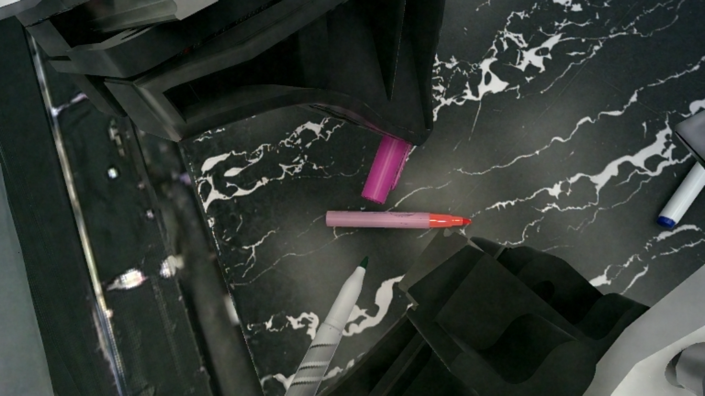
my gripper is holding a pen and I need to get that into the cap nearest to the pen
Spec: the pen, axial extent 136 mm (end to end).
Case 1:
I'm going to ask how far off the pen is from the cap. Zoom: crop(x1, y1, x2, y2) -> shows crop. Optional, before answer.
crop(310, 160, 480, 330)
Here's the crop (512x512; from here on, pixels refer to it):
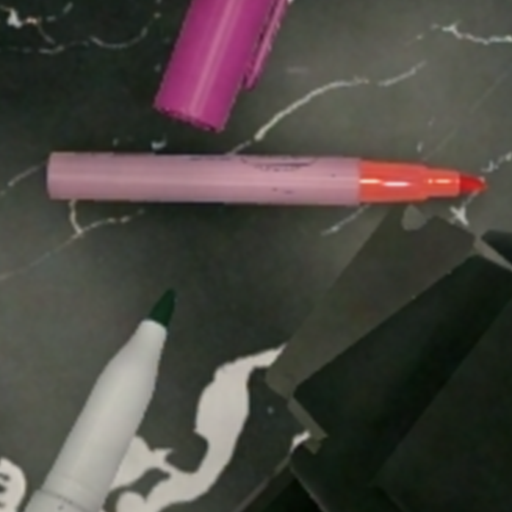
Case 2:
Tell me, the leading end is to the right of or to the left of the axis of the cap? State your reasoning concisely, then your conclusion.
Leading end at [173, 289], cap at [187, 119]
Gap along the axis ≈ 24.5 mm
Pushed straight in, it lands at [229, 139]
Its miss has a component of 47.1 px to the right
Scale that way ≈ 6.63 px/mm
Offset = 47.1 / 6.63 = 7.1 mm
Final answer: right
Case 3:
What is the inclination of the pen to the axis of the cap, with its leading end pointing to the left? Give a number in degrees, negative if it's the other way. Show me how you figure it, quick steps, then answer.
Leading end at [173, 289]
30 mm back along its center line: [86, 467]
If it were straight, that would be at [102, 476]
The difference has a component of 19.6 px to the left
At about 6.91 px/mm, that's 19.6 / 6.91 = 2.8 mm
Its rear end leans asin(2.8 / 30) = 5° that way, so its leading end points to the right
Final answer: -5
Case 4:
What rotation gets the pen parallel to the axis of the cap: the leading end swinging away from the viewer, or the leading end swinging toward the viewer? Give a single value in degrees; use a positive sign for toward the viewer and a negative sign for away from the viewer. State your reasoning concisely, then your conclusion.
If it were straight, the pen would be seen about 93° from end-on
It's seen about 66° from end-on
Its rear end leans 93 - 66 = 27° toward the viewer, so its leading end points away from the viewer
Final answer: 27
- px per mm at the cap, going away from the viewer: 0.6
